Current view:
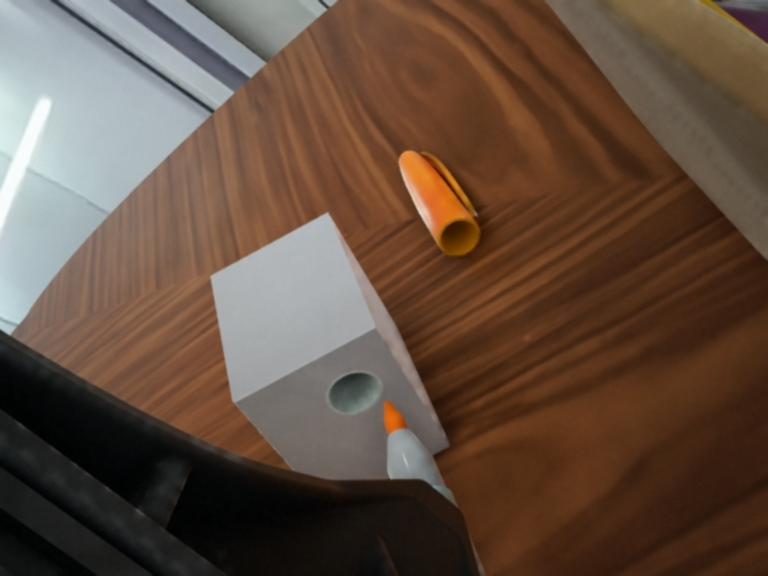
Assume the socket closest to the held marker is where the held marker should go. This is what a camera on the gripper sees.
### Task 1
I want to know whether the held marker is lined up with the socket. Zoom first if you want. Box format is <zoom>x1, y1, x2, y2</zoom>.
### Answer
<zoom>300, 290, 500, 490</zoom>
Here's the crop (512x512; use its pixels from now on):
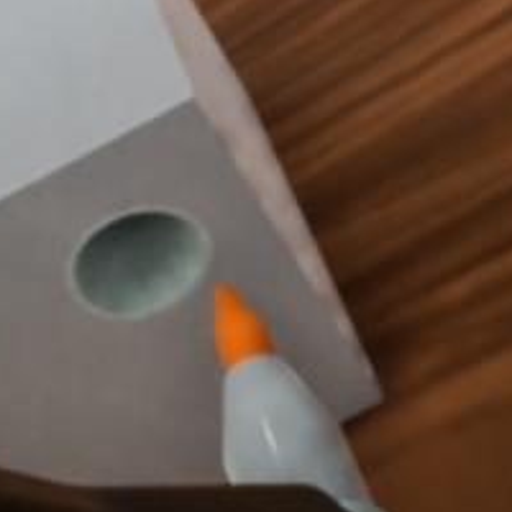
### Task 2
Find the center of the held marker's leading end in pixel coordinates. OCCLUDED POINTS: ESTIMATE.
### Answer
[221, 283]
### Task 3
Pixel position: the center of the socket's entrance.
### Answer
[139, 263]
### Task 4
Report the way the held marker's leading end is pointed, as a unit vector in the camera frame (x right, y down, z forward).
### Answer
[-0.30, -0.72, 0.62]
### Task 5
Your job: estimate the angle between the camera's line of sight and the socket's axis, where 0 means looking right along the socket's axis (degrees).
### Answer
45 deg
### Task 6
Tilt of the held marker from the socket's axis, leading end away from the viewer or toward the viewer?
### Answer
toward
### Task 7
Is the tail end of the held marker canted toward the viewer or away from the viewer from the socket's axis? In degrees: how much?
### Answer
away, 12 deg
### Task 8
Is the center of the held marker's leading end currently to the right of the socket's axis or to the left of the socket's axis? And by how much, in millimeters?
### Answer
right, 6.1 mm
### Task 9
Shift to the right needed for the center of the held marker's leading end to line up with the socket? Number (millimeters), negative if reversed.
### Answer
-6.1
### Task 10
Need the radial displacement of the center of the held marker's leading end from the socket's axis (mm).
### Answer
6.1 mm
